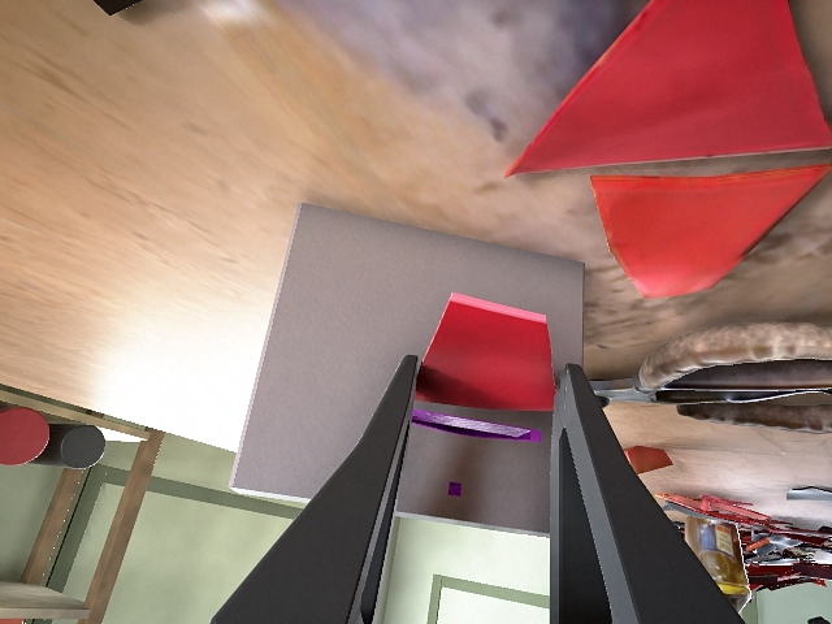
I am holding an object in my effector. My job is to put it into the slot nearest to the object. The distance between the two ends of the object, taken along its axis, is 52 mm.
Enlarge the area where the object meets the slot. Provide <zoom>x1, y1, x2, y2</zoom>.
<zoom>330, 190, 690, 550</zoom>
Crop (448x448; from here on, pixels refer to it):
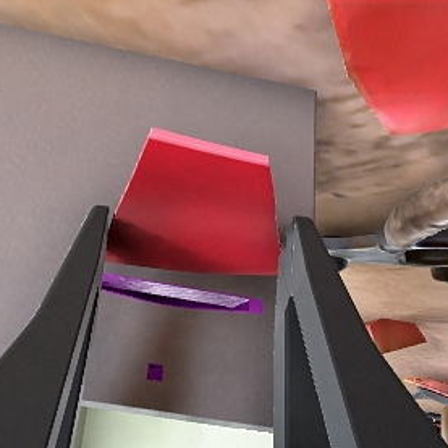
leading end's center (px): (188, 268)
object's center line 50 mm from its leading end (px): (202, 144)
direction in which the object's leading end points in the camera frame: [0.05, 0.55, 0.84]
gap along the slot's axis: 12.4 mm
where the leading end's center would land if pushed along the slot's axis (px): (173, 279)
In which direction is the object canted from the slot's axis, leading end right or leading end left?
right
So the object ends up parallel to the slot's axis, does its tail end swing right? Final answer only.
yes
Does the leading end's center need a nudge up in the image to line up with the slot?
no
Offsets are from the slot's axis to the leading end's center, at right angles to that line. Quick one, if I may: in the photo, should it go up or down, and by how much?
Down, 3.6 mm
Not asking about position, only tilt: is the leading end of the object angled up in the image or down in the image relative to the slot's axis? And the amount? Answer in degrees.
down, 12 degrees
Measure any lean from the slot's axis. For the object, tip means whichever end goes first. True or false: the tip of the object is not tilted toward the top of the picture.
True
